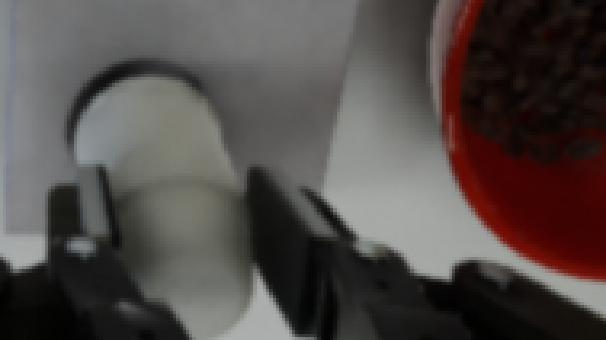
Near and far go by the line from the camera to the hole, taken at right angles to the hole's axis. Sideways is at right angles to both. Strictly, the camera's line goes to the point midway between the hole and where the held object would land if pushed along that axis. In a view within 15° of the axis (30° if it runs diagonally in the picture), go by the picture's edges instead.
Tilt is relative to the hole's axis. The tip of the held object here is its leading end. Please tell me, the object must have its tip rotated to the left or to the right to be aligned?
To the left.
